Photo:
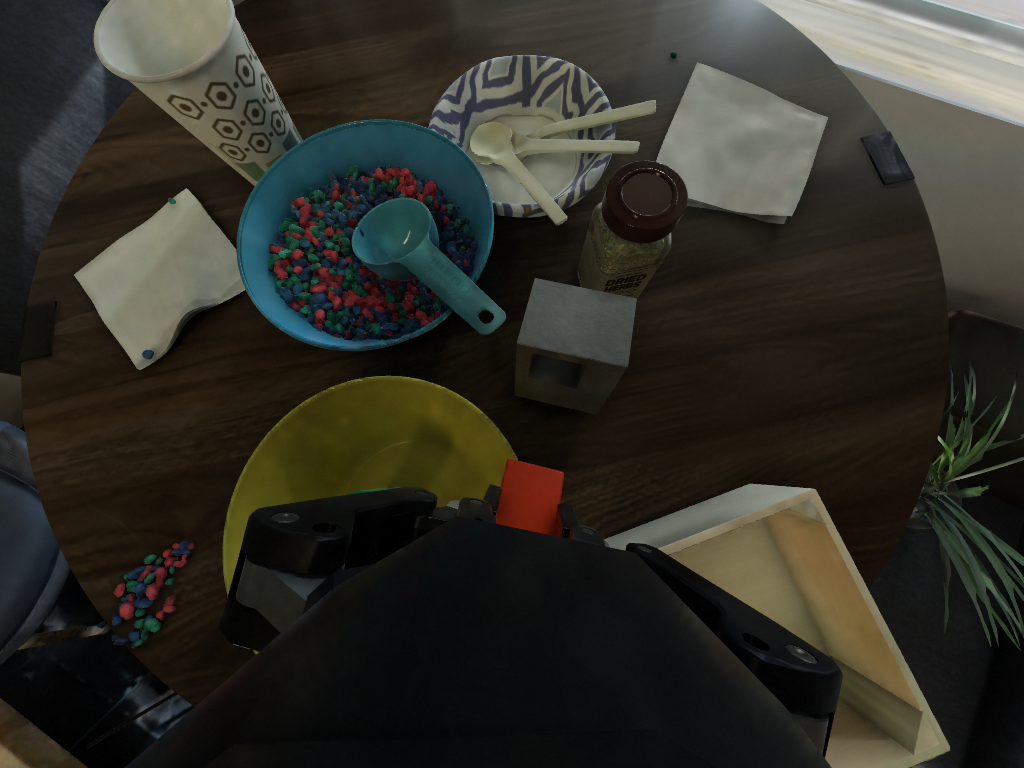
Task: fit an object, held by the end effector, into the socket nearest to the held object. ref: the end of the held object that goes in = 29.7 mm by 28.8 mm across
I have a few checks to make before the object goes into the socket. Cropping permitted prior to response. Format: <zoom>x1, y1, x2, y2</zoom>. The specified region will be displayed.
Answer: <zoom>410, 300, 650, 540</zoom>
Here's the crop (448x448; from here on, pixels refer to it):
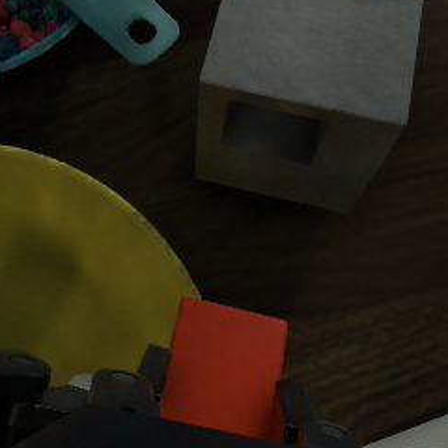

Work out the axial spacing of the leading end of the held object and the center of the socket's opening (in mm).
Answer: 60.6

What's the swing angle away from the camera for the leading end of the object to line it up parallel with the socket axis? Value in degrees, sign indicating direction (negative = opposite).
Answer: -14

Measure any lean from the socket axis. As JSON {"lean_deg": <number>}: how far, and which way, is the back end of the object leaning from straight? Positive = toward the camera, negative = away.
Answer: {"lean_deg": 14}

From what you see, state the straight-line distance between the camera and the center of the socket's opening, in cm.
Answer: 21.6 cm

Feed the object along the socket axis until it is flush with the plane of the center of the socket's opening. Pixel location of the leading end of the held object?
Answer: [269, 140]

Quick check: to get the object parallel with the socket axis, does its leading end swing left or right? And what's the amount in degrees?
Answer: 1° right

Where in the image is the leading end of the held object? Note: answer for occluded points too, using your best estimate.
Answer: [228, 329]

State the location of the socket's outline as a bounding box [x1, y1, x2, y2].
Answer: [220, 99, 329, 165]

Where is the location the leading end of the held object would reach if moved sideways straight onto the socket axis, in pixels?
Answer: [229, 326]

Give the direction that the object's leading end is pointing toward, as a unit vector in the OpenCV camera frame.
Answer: [0.21, -0.75, 0.62]

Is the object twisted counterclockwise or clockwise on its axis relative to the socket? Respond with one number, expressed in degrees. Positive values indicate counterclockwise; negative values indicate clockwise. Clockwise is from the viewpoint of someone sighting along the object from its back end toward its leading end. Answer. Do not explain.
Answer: -1

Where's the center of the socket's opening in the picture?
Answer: [271, 134]

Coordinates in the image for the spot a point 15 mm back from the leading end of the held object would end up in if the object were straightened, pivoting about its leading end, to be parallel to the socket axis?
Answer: [216, 384]
